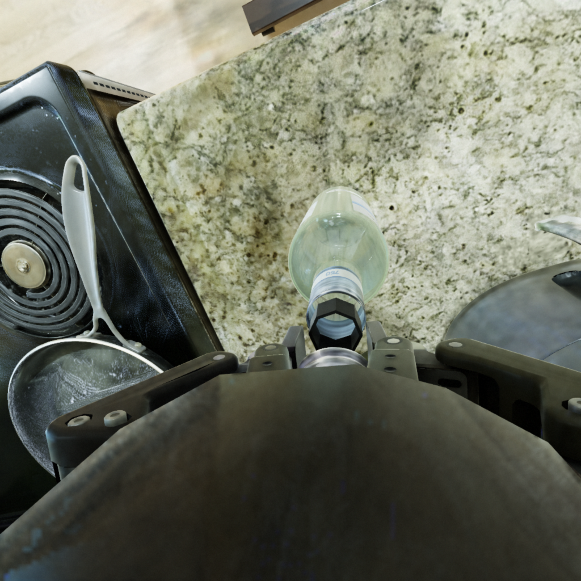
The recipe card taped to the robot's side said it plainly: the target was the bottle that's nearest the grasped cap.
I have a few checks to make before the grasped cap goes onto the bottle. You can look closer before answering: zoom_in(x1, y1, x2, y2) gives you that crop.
zoom_in(240, 240, 430, 430)
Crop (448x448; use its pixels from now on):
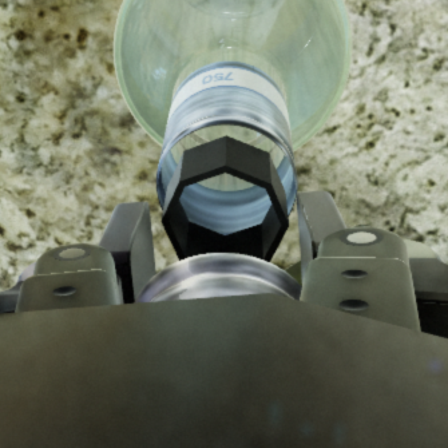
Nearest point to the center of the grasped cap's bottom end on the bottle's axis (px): (221, 313)
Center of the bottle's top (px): (224, 223)
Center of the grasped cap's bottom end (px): (223, 323)
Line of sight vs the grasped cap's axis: 42.3°
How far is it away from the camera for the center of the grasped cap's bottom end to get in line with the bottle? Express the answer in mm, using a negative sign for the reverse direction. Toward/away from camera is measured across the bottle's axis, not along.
-1.9
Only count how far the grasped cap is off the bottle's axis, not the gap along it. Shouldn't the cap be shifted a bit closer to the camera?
Yes
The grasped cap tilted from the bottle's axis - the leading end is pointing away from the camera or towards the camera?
Towards
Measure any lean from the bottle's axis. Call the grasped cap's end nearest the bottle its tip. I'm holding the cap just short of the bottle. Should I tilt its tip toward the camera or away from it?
Away from the camera.
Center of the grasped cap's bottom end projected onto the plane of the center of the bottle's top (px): (226, 232)
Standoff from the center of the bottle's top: 30.5 mm
